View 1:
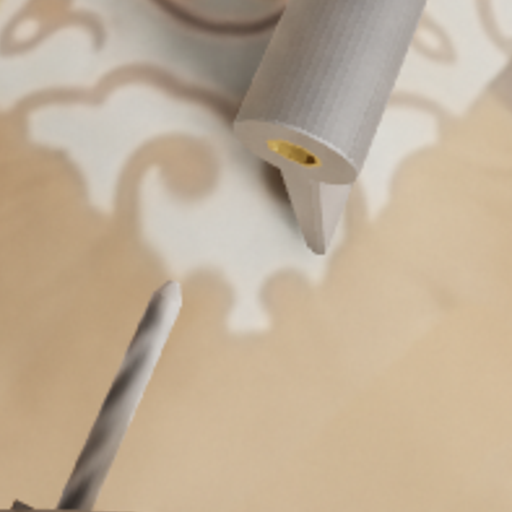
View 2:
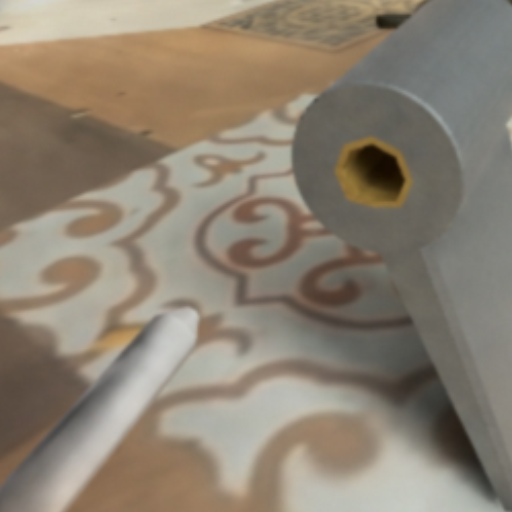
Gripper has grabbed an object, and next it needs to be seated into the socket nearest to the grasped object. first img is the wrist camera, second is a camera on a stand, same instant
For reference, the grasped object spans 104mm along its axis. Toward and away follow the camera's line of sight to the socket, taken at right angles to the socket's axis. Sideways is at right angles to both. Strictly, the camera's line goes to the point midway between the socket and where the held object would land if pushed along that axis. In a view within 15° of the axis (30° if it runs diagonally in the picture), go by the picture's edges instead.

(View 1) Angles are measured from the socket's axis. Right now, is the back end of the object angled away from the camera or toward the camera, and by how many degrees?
Away from the camera, 3 degrees
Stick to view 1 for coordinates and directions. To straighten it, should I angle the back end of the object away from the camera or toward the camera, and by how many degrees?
Toward the camera, 3 degrees
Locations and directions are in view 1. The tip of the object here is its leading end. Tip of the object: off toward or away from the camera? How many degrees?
Toward, 3°
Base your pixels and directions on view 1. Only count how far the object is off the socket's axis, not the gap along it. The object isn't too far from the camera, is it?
Yes, it is.
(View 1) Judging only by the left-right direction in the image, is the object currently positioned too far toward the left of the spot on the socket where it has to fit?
Yes
